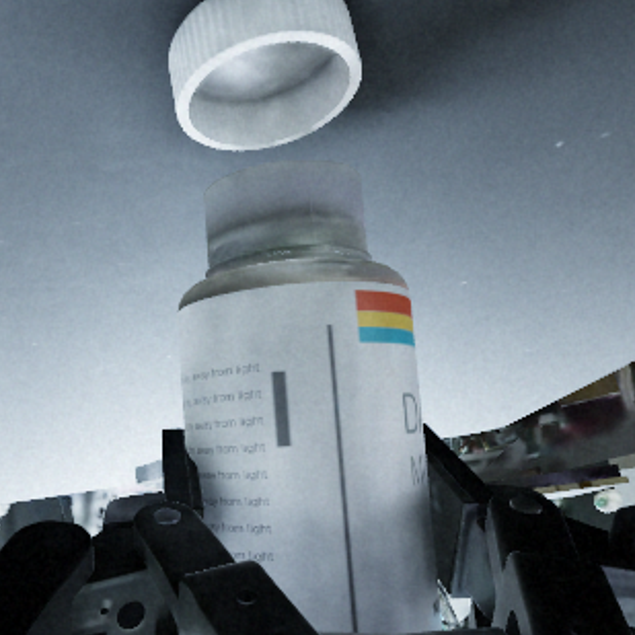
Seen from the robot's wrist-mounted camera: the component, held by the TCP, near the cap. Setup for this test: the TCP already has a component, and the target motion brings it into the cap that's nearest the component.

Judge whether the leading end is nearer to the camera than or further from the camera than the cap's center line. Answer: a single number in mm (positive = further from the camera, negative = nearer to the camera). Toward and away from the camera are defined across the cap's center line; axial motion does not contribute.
11.6
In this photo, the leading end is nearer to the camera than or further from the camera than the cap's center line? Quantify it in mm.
11.6 mm further
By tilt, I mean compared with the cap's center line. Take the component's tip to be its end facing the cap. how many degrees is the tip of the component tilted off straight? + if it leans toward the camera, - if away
+8°
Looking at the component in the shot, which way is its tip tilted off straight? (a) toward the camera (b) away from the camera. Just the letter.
a
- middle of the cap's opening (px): (267, 98)
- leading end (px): (280, 190)
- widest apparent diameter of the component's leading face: 158 px
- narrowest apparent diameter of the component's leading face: 52 px
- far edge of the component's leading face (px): (286, 213)
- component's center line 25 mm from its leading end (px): (289, 299)
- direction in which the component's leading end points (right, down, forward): [-0.06, -0.99, 0.10]
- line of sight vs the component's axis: 71 degrees
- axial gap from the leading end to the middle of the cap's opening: 15.8 mm
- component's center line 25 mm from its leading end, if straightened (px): (301, 293)
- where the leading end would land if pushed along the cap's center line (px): (268, 129)
